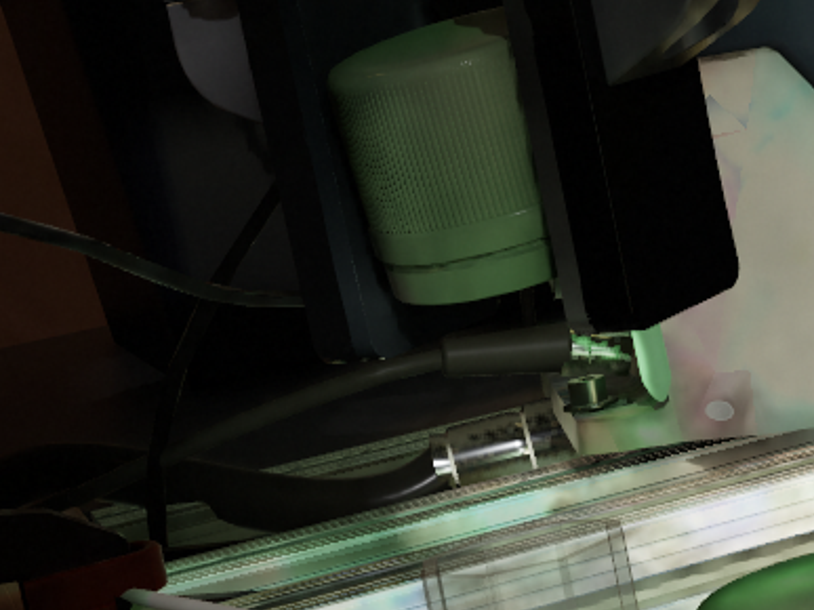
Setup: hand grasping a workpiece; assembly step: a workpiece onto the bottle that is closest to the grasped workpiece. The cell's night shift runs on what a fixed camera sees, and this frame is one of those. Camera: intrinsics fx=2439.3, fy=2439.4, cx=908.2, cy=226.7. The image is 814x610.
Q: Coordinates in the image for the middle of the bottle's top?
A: [522, 547]

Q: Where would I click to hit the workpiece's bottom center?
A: [518, 258]

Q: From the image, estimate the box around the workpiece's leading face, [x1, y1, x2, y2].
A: [394, 212, 641, 306]

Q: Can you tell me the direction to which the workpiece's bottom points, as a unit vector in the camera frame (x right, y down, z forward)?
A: [0.24, 0.93, 0.27]

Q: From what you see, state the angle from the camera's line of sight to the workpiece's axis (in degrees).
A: 76

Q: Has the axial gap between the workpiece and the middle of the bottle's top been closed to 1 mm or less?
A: no

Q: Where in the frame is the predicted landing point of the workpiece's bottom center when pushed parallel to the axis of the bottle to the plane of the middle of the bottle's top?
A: [570, 521]

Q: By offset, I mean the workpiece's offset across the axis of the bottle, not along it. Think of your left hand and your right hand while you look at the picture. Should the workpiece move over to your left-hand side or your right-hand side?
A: It should move over to the left-hand side.

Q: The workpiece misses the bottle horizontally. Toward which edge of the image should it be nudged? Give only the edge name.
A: left

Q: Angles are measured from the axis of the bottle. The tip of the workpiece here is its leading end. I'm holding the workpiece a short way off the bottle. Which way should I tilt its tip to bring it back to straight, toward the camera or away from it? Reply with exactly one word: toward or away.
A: toward

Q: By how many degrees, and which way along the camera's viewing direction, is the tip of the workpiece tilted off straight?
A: 9° away from the camera

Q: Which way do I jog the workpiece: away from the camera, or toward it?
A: toward

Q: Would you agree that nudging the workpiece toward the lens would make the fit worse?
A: No
